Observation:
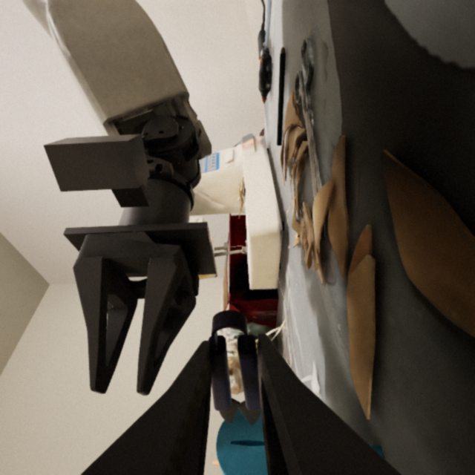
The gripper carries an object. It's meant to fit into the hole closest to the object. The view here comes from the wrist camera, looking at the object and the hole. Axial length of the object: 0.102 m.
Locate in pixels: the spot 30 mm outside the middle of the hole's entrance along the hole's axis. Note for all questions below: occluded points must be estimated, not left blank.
[249, 424]

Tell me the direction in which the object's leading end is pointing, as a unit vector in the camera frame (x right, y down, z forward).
[0.05, 0.78, 0.62]

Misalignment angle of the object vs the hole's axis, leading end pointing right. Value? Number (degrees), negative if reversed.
0

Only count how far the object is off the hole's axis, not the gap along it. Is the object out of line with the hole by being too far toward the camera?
No

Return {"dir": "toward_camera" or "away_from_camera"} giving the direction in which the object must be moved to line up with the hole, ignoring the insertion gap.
{"dir": "toward_camera"}

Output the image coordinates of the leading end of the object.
[241, 425]

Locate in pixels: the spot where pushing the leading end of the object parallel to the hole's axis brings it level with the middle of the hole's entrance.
[242, 434]

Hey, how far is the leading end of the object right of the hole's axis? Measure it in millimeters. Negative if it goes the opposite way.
-4.1

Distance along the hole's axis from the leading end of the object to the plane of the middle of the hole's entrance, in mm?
Can't tell exactly from nearly end-on: about 0 to 20 mm. A side view would help.

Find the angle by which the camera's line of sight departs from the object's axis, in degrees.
17

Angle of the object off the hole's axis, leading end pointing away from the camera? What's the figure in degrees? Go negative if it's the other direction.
0

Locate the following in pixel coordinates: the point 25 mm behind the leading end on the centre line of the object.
[239, 408]

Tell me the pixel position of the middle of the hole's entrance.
[250, 443]

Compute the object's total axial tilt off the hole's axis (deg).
0
